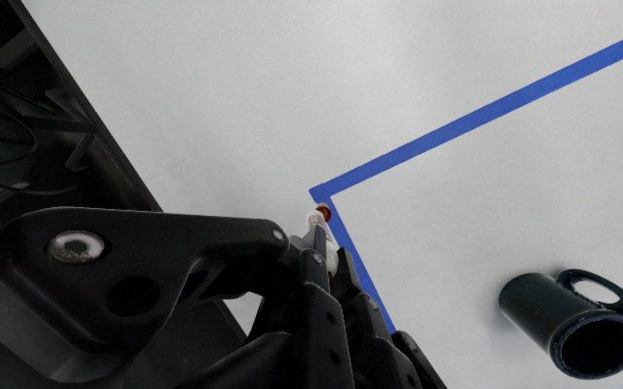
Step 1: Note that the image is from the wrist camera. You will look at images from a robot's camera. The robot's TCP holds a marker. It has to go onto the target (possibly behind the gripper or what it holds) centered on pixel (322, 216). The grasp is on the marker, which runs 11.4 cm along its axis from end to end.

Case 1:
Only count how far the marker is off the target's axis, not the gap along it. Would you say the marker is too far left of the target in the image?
Yes

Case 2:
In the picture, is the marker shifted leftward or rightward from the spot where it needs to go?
It's shifted leftward.

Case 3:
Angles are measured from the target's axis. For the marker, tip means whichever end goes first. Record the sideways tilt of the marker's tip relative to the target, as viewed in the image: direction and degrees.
Left, 5°

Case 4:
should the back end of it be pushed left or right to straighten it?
left

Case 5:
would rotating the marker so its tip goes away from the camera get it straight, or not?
no

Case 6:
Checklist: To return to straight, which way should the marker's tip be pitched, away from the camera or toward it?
The tip should be pitched 5° toward the camera.

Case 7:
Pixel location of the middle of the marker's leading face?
[314, 218]

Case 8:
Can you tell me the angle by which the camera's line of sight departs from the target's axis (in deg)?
19

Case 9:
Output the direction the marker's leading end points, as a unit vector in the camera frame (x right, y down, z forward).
[-0.04, -0.14, 0.99]

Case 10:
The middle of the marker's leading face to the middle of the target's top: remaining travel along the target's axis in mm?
Can't tell exactly at this size: roughly 0 to 13 mm. A closer look would help.

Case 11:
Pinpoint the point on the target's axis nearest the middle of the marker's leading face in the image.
[322, 218]
